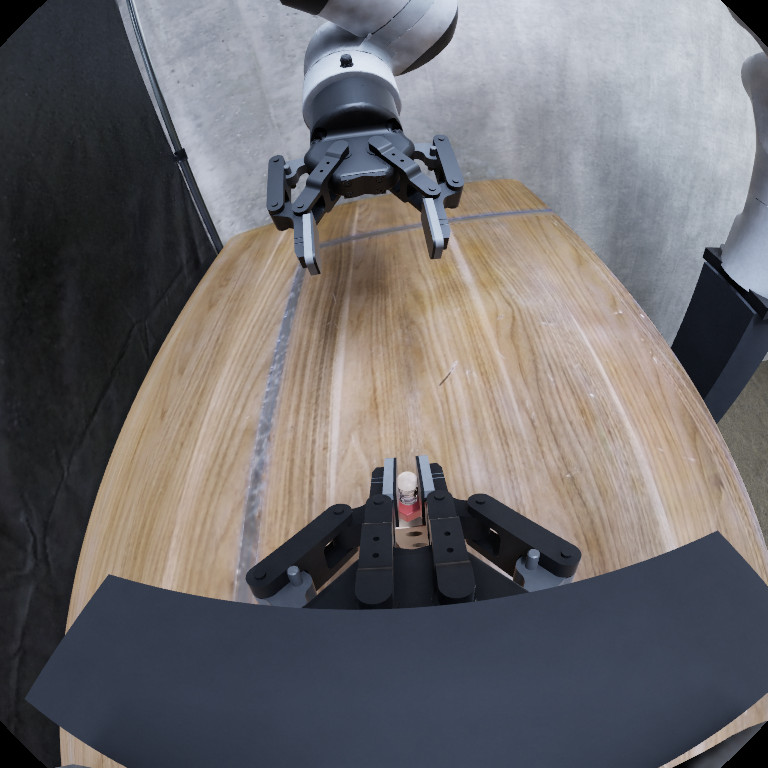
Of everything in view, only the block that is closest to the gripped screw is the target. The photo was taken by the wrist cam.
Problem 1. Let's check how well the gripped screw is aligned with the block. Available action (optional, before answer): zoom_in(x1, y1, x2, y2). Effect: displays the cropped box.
zoom_in(380, 460, 480, 560)
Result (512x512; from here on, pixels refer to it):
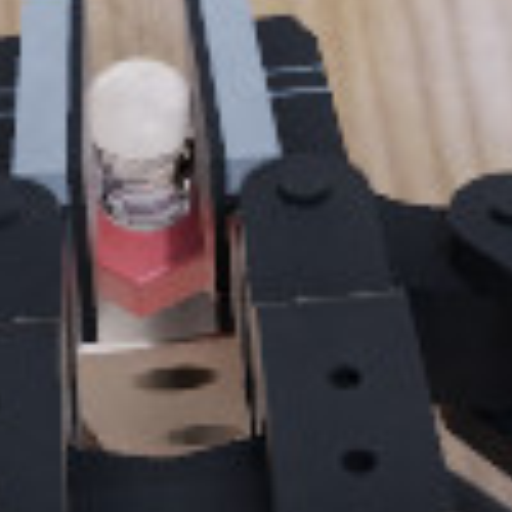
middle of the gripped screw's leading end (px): (146, 224)
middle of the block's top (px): (149, 232)
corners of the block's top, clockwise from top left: (26, 139), (257, 109), (281, 330), (35, 357)
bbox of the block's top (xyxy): [26, 109, 281, 357]
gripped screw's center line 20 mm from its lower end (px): (142, 158)
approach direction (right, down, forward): [0.20, 0.64, 0.74]
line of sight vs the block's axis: 22 deg
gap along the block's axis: 4.0 mm
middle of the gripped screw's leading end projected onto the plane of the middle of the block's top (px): (151, 235)
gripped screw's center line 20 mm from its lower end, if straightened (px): (121, 162)
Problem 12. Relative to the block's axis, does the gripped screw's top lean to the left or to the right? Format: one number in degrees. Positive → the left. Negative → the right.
-7
